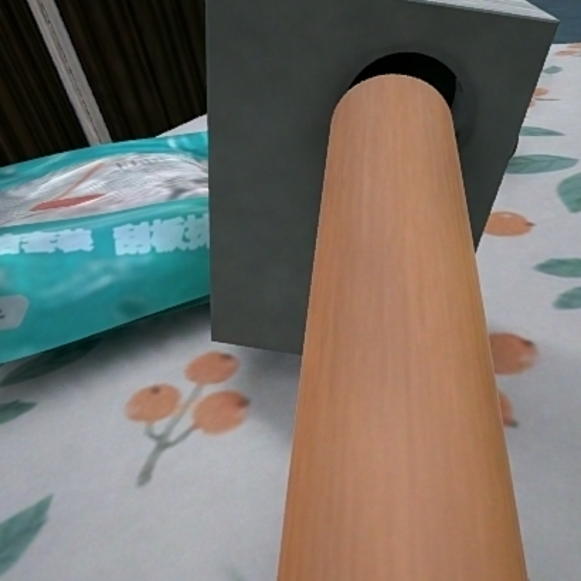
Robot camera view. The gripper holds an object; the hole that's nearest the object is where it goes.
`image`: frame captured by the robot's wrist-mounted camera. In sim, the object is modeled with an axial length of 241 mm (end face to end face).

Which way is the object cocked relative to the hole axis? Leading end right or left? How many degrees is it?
1° right

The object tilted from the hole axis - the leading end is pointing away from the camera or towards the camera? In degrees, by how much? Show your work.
If it were straight, the object would be seen about 18° from end-on
It's seen about 33° from end-on
Its rear end leans 33 - 18 = 15° away from the camera, so its leading end points towards the camera
=> 15° towards
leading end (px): (390, 128)
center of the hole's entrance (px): (402, 116)
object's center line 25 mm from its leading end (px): (391, 203)
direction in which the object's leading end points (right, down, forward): [0.08, -0.79, 0.61]
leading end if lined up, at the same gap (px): (403, 127)
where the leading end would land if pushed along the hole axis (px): (390, 117)
